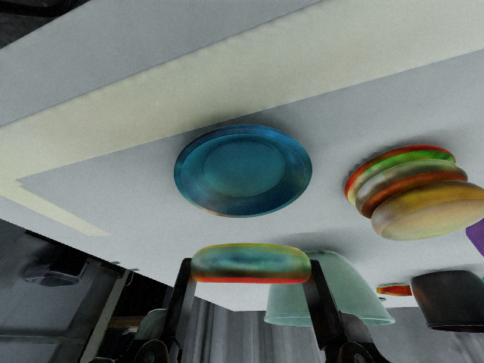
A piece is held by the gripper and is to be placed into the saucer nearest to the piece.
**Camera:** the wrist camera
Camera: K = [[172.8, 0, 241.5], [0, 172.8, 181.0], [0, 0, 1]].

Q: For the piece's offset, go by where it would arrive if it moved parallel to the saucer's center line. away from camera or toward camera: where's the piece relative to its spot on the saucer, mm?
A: away from camera, 22.3 mm

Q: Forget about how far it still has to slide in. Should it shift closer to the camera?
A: Yes

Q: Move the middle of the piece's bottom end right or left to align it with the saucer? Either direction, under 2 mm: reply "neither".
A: left

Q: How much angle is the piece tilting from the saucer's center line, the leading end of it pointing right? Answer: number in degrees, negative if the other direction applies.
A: +0.7

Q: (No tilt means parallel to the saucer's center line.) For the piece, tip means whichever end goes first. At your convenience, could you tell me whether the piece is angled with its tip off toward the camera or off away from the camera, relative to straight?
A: Toward

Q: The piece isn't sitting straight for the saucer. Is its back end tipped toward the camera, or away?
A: Away
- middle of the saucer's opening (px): (242, 183)
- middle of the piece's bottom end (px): (250, 249)
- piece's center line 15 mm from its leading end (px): (250, 274)
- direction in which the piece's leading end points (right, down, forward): [0.02, -0.87, 0.48]
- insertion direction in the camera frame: [0.01, -0.73, 0.68]
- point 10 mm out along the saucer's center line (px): (242, 194)
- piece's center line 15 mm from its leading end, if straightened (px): (250, 273)
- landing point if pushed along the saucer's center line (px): (248, 201)
